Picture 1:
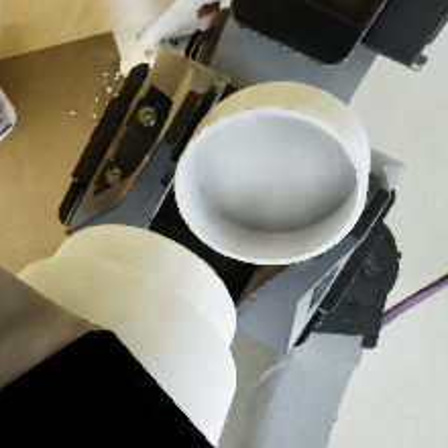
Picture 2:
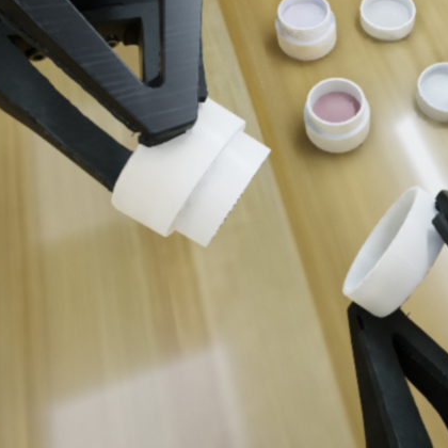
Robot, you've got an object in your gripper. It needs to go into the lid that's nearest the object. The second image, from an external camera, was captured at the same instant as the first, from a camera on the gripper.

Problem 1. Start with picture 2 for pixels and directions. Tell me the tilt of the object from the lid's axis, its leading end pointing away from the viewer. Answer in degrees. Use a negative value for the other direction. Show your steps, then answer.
Leading end at [239, 197]
20 mm back along its center line: [169, 154]
If it were straight, that would be at [172, 151]
The difference has a component of 1.0 px toward the viewer
At about 0.87 px/mm, that's 1.0 / 0.87 = 1.1 mm
Its back end leans asin(1.1 / 20) = 3° that way, so its leading end points away from the viewer
Answer: +3

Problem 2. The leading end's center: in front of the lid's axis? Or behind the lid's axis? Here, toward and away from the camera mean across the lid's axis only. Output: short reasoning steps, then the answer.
Picture 2: leading end at [239, 197], lid at [379, 238]
Picture 1: leading end at [138, 301], lid at [262, 194]
Let g be the gap along the axis, d the offset away from picture 2's camera, and s the offset downward in picture 2
s ≈ 11.8 mm
In picture 2 it looks 35.2 mm out along the axis: 0.98 g + 0.18 d - 0.01 s = 35.2
In picture 1 it looks 19.2 mm out along the axis: 0.54 g - 0.82 d + 0.17 s = 19.2
Solving: g = 35.6 mm, d = 2.5 mm
Answer: behind

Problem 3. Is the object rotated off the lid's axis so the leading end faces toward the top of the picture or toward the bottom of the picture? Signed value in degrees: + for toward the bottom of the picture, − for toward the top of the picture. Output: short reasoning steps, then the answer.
Leading end at [239, 197]
20 mm back along its center line: [169, 154]
If it were straight, that would be at [172, 151]
The difference has a component of 4.4 px toward the bottom of the picture
At about 4.16 px/mm, that's 4.4 / 4.16 = 1.1 mm
Its back end leans asin(1.1 / 20) = 3° that way, so its leading end points toward the top of the picture
Answer: -3
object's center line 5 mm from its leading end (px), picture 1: [126, 325]
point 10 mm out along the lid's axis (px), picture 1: [252, 225]
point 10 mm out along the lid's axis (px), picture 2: [348, 216]
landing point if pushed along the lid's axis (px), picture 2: [352, 275]
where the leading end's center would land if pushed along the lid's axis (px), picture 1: [198, 179]
